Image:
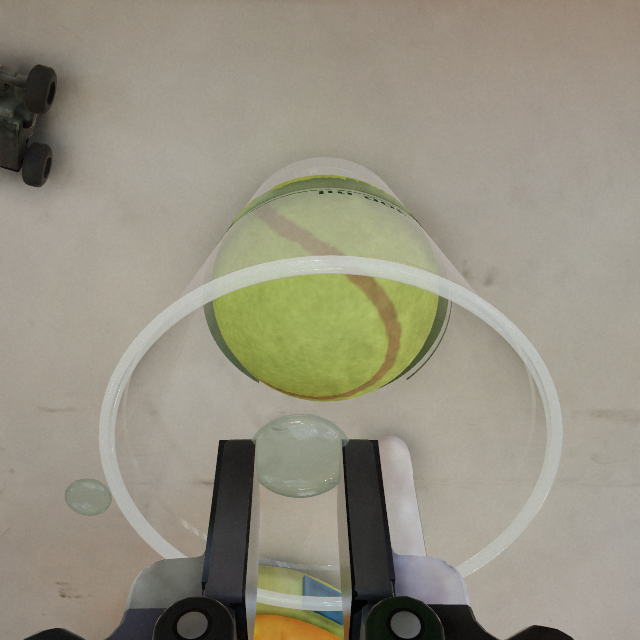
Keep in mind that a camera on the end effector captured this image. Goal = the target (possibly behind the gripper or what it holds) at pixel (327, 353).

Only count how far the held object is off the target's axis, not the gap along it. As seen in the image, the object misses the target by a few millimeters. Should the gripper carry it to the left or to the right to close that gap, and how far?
To the right, 6.3 mm
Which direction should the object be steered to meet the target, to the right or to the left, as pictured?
It should be steered to the right.
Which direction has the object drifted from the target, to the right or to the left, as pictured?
It has drifted to the left.
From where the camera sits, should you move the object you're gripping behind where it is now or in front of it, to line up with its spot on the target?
Behind
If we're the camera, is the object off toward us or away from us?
toward us
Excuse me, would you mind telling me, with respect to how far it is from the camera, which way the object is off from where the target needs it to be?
Too near the camera
